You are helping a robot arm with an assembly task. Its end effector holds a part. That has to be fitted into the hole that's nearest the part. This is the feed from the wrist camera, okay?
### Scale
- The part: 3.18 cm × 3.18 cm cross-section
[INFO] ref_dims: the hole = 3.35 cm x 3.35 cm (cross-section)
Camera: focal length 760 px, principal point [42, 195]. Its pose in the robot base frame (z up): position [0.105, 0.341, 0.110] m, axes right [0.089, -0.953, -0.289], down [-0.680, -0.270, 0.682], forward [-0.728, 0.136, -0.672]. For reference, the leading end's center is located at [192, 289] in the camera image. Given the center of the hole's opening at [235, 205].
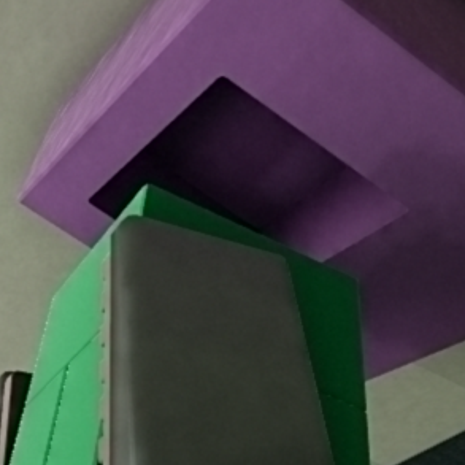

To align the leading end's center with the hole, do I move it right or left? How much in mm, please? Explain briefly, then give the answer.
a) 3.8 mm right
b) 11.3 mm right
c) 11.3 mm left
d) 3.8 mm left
Leading end at [192, 289], hole at [235, 205]
Gap along the axis ≈ 13.4 mm
Pushed straight in, it lands at [206, 224]
Its miss has a component of 25.7 px left
Scale that way ≈ 6.71 px/mm
Offset = 25.7 / 6.71 = 3.8 mm
=> a
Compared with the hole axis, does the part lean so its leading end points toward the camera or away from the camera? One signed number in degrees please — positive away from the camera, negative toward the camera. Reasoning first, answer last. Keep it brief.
If it were straight, the part would be seen about 51° from end-on
It's seen about 54° from end-on
Its rear end leans 54 - 51 = 3° away from the camera, so its leading end points toward the camera
=> -3
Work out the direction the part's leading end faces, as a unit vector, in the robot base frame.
[0.03, 0.07, -1.00]
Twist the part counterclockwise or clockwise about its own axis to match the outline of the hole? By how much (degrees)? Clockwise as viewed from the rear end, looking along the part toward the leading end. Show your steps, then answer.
Across its leading end, its midline runs from [94, 246] to [287, 331]
Matched to the hole, that would run from [101, 238] to [277, 337]
So it's rolled about 8° counterclockwise
=> Clockwise, 8°
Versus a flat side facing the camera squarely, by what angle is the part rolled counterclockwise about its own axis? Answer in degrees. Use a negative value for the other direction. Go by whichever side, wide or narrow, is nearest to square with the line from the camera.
-27
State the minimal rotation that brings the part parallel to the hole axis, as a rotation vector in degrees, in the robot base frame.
[-4, 2, 0]
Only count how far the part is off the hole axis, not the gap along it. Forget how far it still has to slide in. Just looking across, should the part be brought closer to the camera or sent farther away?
closer
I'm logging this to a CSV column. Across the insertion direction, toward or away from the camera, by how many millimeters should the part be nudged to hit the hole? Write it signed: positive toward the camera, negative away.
5.1
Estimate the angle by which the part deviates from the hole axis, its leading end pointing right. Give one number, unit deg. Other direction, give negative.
-4
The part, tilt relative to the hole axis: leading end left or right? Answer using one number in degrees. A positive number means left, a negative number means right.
4
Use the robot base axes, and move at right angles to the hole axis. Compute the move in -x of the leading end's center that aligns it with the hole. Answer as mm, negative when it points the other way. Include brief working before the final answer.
Move right ≈ 3.8 mm, along [0.13, -0.99, 0.00]
Move away from the camera ≈ -5.1 mm, along [-0.99, -0.13, 0.00]
x: 3.8 × 0.13 + -5.1 × -0.99 = 5.5 mm
=> -5.5
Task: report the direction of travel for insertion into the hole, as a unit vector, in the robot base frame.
[0.00, 0.00, -1.00]
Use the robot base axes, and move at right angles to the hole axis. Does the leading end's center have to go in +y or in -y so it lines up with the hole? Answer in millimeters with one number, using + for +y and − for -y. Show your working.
Move right ≈ 3.8 mm, along [0.13, -0.99, 0.00]
Move away from the camera ≈ -5.1 mm, along [-0.99, -0.13, 0.00]
y: 3.8 × -0.99 + -5.1 × -0.13 = -3.1 mm
=> -3.1
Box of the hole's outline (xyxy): [86, 73, 410, 306]
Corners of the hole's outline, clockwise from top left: [86, 201], [221, 73], [410, 210], [246, 306]
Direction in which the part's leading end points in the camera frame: [0.22, -0.72, 0.65]
